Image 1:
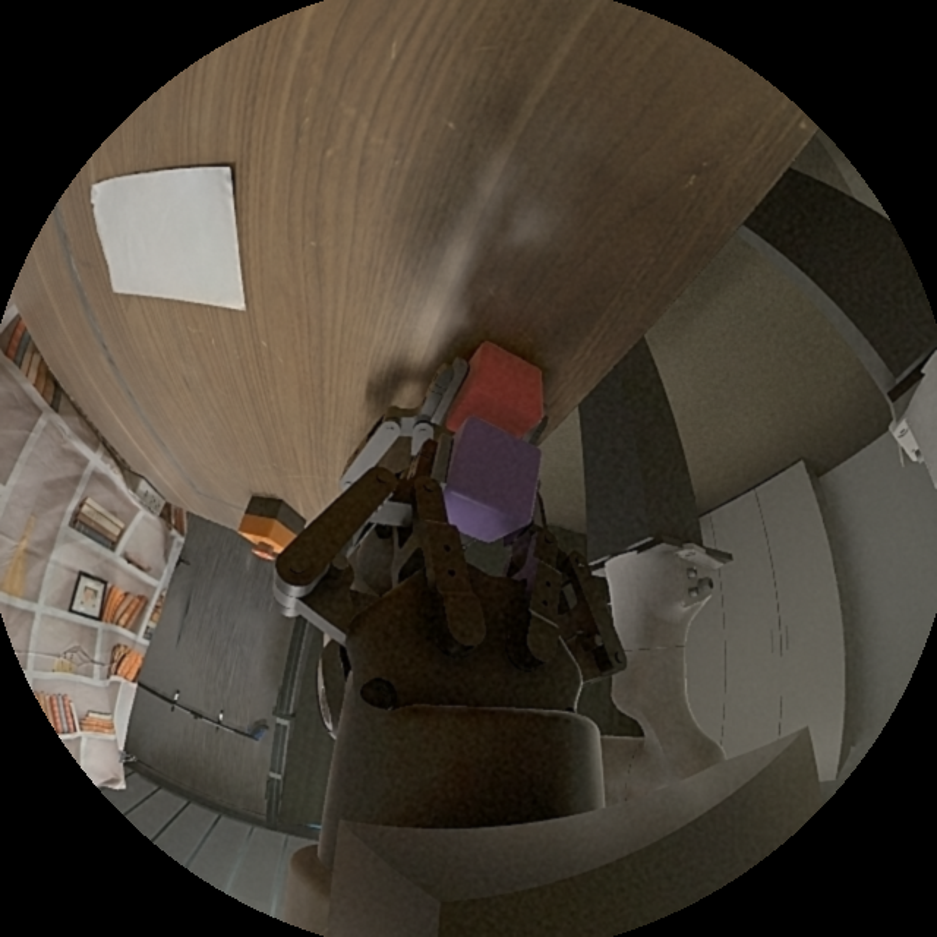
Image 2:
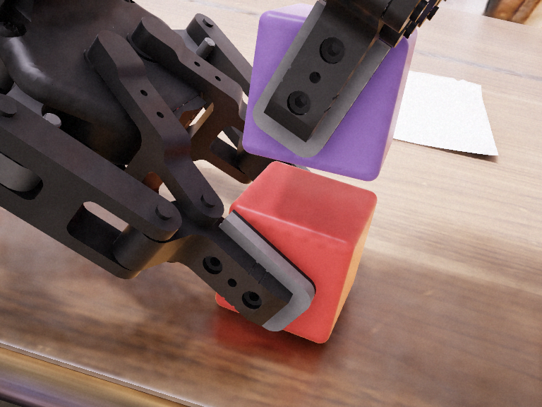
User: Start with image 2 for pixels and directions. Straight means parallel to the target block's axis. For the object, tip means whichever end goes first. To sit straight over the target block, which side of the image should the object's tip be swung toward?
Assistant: Left
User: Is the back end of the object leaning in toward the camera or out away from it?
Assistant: away
